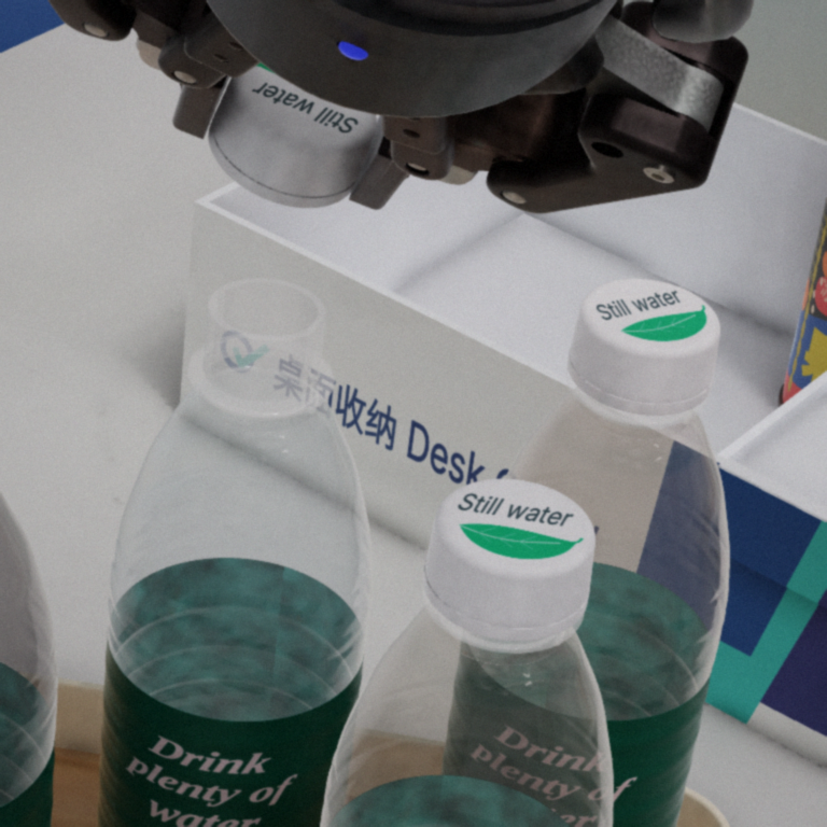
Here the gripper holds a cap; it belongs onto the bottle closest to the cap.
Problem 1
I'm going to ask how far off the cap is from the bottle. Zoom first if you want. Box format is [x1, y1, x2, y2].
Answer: [120, 60, 480, 420]
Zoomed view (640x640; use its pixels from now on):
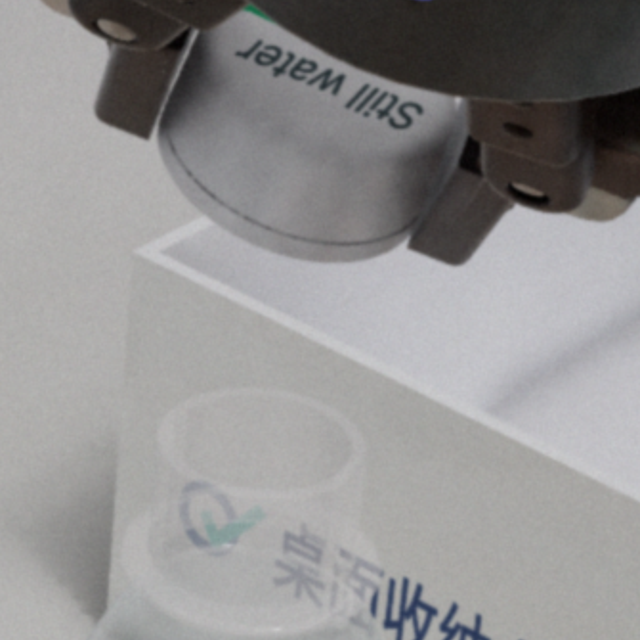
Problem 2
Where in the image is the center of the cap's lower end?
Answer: (289, 169)
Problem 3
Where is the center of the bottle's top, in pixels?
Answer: (261, 441)
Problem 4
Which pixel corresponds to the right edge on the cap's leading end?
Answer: (420, 208)
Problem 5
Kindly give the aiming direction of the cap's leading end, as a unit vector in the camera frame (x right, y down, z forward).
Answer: [-0.34, 0.68, 0.65]
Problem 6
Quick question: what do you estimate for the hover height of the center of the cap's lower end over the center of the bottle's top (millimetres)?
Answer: 35.0 mm
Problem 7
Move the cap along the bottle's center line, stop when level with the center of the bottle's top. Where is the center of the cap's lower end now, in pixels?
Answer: (265, 422)
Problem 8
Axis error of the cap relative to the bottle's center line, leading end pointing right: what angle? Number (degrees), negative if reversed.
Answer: -13
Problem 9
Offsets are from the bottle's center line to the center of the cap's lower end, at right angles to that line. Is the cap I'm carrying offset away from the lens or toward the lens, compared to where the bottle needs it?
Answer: It's offset away from the lens.
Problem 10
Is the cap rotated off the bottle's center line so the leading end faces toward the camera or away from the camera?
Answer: Away
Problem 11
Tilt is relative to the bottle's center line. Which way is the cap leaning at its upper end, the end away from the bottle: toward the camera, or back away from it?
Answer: Toward the camera
